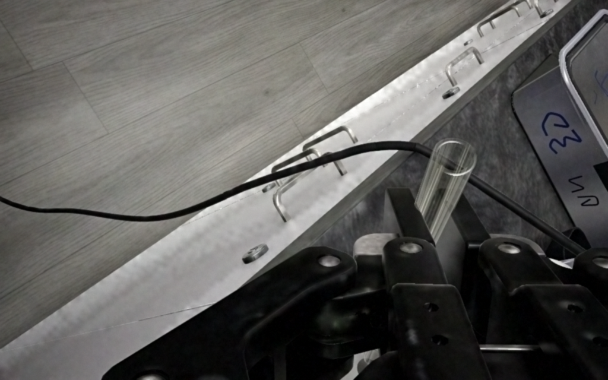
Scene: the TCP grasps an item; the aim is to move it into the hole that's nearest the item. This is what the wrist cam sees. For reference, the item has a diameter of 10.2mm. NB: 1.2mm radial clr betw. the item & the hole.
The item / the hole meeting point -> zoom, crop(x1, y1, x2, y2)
crop(310, 280, 410, 380)
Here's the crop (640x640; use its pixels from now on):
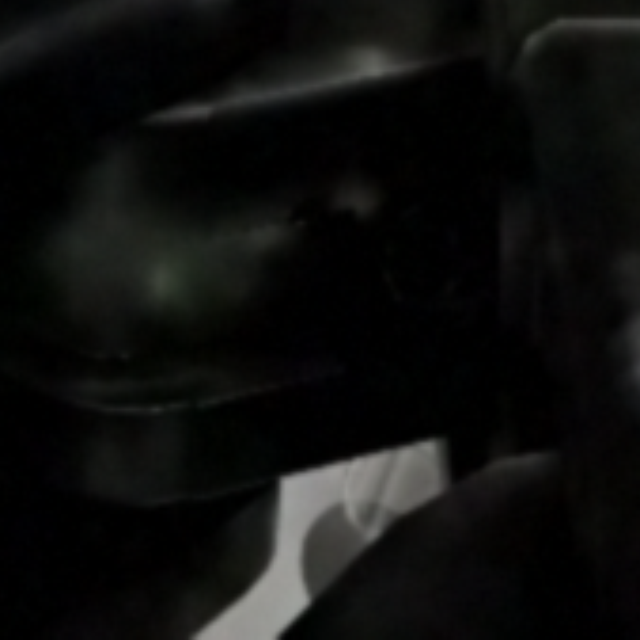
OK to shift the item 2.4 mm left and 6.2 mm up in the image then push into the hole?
Not yet. That move goes the wrong way. Tilt the item's tail end 18.1° right and 6.3° up in the image, pivoting on its leading end. Shift the item 2.4 mm left and 6.2 mm down in the image. Then push it straight in.
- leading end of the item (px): (401, 494)
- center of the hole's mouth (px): (369, 573)
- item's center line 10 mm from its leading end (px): (412, 467)
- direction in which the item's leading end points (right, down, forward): [0.02, 0.48, 0.88]
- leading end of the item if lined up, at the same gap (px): (380, 563)
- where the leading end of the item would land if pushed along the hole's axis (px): (389, 503)
